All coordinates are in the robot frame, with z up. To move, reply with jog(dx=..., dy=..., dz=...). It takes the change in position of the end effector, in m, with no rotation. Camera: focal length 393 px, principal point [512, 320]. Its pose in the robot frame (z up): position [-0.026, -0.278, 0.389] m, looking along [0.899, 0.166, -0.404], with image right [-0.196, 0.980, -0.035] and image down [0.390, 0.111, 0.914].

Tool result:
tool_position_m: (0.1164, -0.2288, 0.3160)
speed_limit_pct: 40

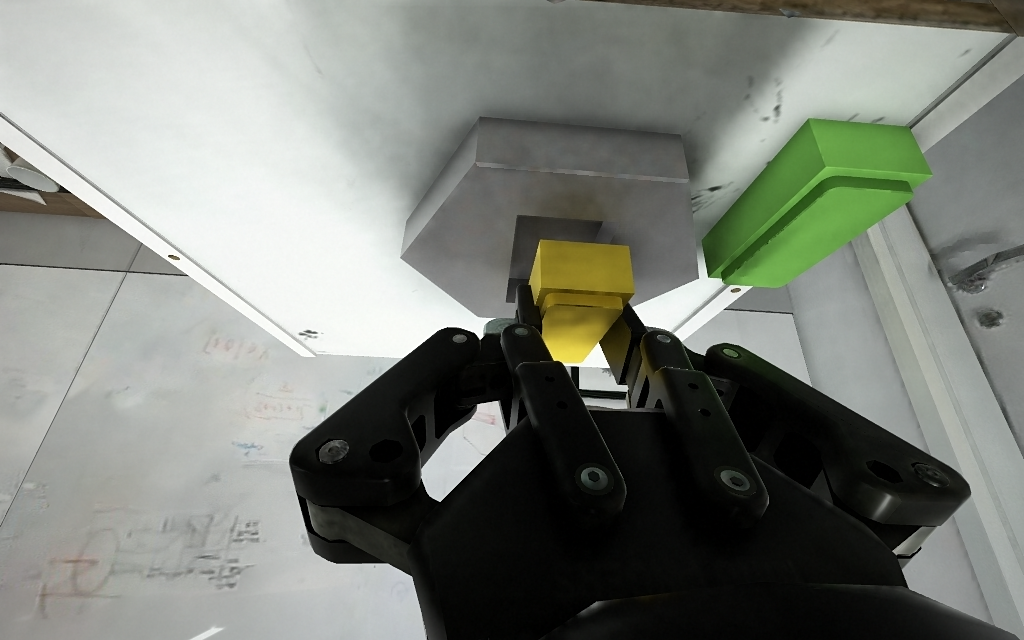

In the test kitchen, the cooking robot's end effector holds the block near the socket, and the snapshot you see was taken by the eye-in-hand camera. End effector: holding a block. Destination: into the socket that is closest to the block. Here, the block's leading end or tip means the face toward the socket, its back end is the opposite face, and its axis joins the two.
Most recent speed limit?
40%

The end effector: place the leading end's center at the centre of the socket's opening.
jog(dx=-0.0012, dy=-0.0060, dz=-0.0070)

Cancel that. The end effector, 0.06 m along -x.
jog(dx=-0.0600, dy=0.0000, dz=0.0000)
